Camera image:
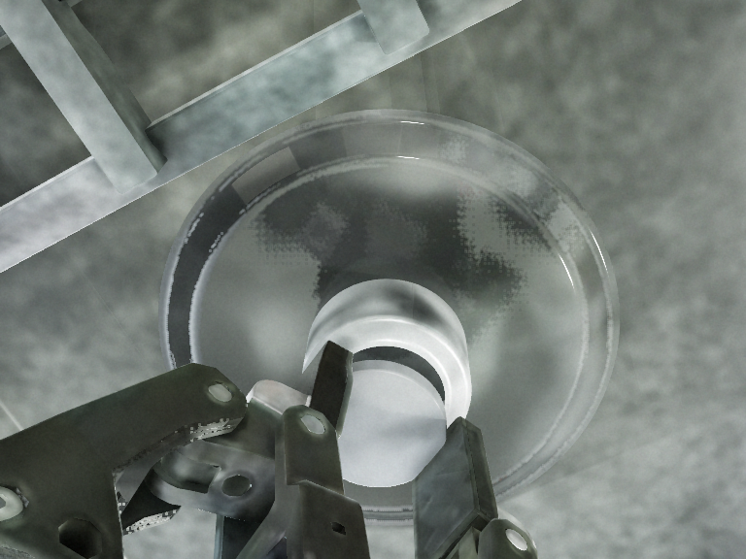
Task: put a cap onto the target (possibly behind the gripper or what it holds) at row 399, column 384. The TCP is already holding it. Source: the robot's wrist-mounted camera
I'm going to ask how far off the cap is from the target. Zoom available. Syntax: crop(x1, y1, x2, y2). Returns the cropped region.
crop(300, 270, 580, 550)
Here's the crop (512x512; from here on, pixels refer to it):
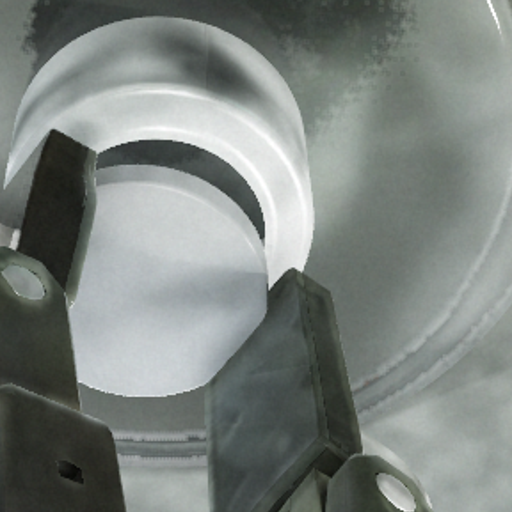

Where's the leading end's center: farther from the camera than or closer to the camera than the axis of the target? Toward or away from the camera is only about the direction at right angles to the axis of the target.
farther

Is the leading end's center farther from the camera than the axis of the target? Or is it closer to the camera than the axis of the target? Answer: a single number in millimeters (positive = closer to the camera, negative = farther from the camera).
-3

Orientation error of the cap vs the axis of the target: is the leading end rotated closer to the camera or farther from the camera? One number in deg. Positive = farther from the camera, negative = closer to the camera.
-1.3
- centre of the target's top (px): (154, 236)
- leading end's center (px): (141, 271)
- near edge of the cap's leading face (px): (146, 161)
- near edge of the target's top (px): (160, 132)
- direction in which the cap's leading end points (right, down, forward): [0.06, -0.40, 0.92]
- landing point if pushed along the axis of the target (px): (142, 250)
